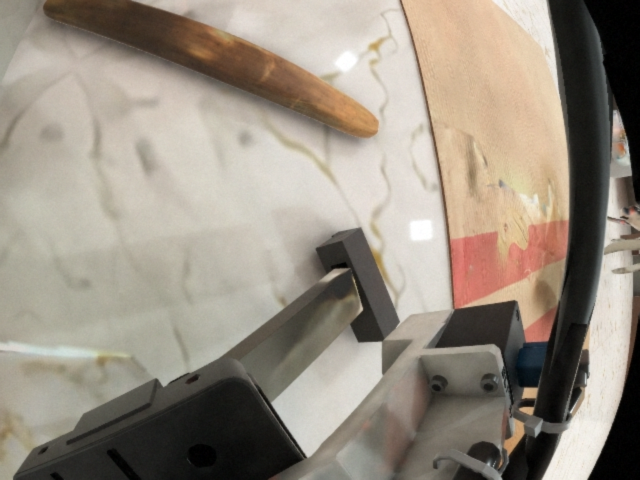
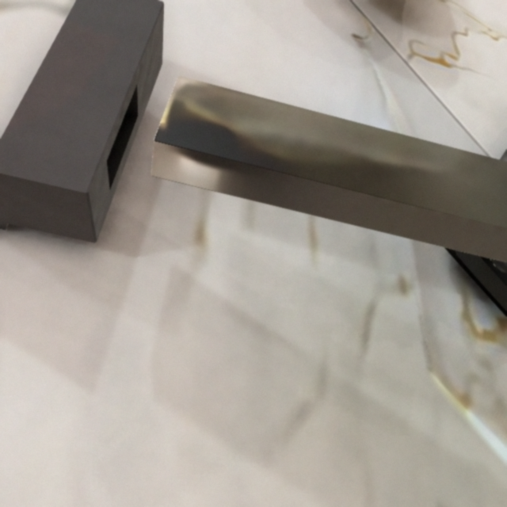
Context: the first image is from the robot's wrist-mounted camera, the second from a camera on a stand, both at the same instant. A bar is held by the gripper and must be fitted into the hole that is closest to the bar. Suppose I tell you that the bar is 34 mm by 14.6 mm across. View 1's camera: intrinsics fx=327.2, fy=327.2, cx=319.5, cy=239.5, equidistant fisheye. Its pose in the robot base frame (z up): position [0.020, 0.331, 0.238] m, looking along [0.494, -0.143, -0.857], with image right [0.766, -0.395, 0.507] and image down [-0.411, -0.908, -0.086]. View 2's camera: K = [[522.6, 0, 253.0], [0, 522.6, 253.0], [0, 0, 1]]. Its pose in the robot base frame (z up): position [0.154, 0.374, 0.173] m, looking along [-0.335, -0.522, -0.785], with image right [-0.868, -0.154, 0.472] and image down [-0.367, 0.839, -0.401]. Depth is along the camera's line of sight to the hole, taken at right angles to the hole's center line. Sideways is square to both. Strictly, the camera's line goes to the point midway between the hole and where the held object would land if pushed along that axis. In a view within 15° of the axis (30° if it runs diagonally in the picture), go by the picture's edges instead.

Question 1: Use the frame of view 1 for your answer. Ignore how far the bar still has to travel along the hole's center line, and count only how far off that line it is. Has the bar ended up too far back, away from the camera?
No
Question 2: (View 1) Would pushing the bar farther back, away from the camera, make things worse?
No
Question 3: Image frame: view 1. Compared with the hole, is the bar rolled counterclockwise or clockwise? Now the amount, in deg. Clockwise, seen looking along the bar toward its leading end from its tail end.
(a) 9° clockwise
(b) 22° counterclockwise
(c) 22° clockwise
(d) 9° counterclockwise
a
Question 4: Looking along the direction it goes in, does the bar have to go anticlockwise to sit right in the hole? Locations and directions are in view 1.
Yes
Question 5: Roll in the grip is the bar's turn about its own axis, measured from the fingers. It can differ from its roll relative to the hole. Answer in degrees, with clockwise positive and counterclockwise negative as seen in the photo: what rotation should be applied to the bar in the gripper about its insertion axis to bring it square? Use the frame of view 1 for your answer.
-10°
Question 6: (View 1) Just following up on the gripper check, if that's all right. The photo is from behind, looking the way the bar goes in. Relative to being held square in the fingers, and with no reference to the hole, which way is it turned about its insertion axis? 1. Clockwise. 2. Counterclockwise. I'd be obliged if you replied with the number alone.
1
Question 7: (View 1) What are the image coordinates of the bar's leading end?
(349, 289)
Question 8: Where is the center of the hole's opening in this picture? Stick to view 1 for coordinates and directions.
(346, 284)
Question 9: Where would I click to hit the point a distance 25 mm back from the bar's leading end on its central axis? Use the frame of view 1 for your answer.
(329, 307)
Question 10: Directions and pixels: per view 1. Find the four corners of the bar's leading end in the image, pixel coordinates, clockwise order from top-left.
(334, 268), (351, 267), (363, 309), (347, 308)
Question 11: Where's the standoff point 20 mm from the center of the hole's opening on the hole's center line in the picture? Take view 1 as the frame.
(332, 296)
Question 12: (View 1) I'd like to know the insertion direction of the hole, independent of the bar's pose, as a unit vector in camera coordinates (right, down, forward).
[0.57, -0.36, 0.74]
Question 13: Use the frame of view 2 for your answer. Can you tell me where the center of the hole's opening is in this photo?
(123, 136)
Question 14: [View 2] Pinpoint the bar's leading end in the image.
(164, 124)
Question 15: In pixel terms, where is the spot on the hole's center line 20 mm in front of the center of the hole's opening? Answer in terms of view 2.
(181, 150)
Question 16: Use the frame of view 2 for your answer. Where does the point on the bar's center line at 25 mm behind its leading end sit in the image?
(240, 143)
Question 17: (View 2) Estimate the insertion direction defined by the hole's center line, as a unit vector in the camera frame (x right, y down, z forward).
[-0.97, -0.22, -0.07]
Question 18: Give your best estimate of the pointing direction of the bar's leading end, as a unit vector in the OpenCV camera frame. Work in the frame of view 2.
[-0.97, -0.23, -0.09]
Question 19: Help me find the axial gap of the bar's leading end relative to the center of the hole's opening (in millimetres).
14.0
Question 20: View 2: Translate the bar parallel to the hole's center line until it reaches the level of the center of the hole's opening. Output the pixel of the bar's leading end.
(121, 113)
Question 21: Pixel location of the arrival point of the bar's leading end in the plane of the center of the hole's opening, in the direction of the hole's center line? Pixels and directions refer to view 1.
(358, 280)
